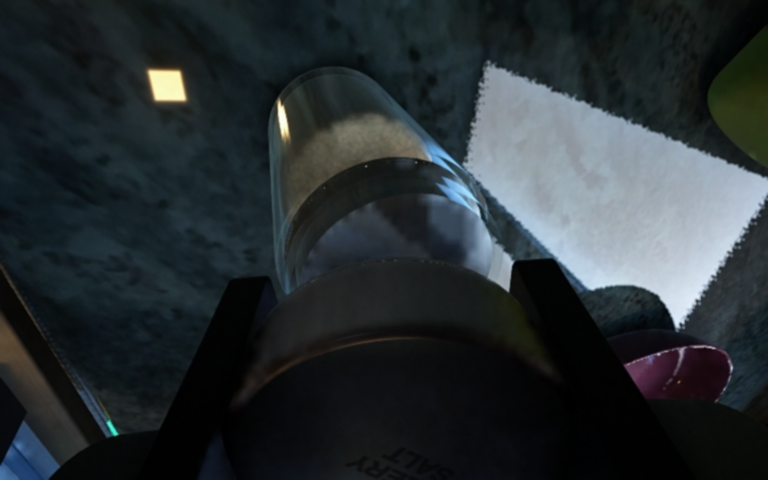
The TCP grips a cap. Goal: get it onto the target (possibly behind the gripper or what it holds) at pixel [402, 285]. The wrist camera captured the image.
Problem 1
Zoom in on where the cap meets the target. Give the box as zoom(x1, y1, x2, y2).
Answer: zoom(220, 20, 680, 480)
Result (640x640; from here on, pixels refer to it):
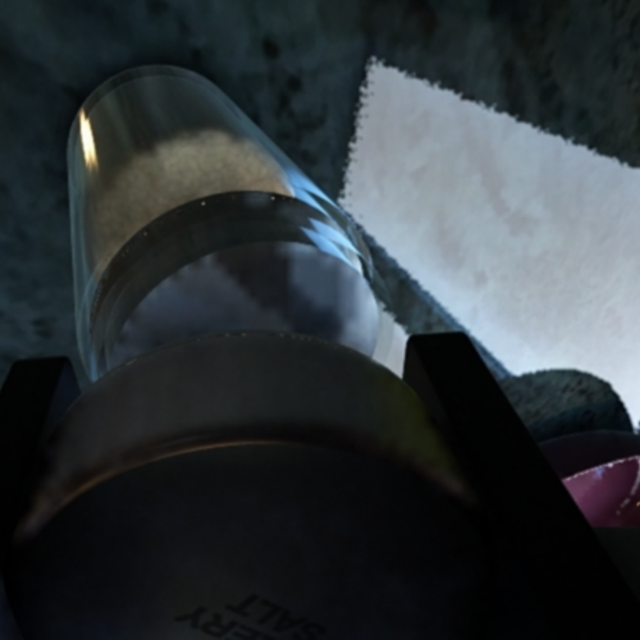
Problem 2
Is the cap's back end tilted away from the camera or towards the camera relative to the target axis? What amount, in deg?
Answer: Towards, 11 degrees
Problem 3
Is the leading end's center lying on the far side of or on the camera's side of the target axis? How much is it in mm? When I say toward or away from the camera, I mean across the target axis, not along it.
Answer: Far side, 4 mm
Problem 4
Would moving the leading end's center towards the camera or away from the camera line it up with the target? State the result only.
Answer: Towards
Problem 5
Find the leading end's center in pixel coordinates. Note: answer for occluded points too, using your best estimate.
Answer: [243, 498]
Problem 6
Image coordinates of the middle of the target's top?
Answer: [253, 369]
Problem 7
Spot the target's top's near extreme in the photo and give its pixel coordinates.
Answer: [211, 242]
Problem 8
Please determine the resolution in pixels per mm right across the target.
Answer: 7.6
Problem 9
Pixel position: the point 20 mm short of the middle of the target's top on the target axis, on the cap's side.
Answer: [309, 497]
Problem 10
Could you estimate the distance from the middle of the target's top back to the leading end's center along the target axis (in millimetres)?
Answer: 14 mm
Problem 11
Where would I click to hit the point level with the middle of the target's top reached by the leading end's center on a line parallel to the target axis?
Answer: [214, 409]
